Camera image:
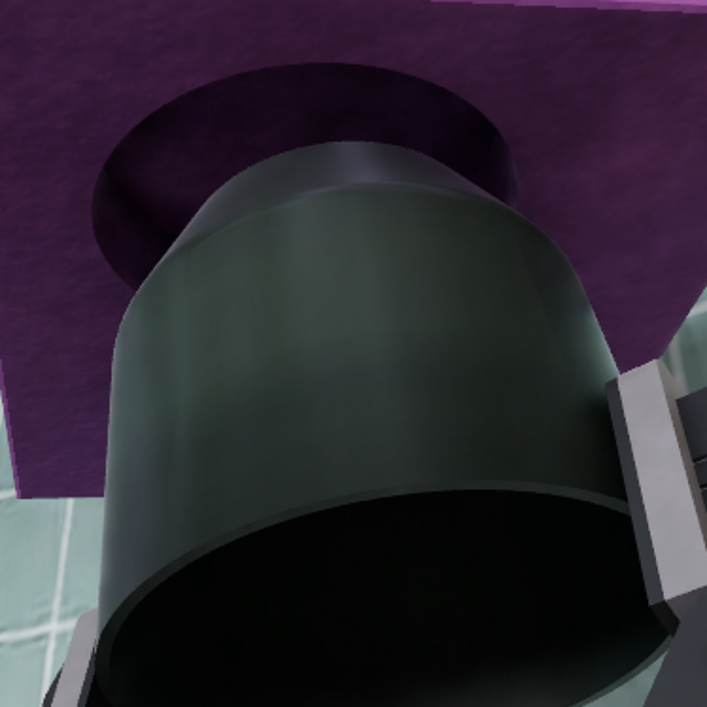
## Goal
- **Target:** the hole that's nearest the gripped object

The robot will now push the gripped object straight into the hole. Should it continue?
No. Tilt the gripped object's rear end 2° to the left and 6° away from the viewer, pivoting on its leading end. Move the gripped object 3.9 mm to the left and 6.0 mm toward the viewer. Then push it straight in.
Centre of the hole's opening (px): x=306, y=217
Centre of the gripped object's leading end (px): x=334, y=252
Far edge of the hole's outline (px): x=320, y=333
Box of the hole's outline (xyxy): [91, 62, 518, 335]
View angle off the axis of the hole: 51°
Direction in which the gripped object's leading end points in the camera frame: [-0.11, -0.73, 0.68]
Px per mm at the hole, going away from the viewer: 3.9
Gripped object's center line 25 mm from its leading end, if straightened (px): x=349, y=383
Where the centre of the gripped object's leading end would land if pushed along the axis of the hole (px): x=333, y=237
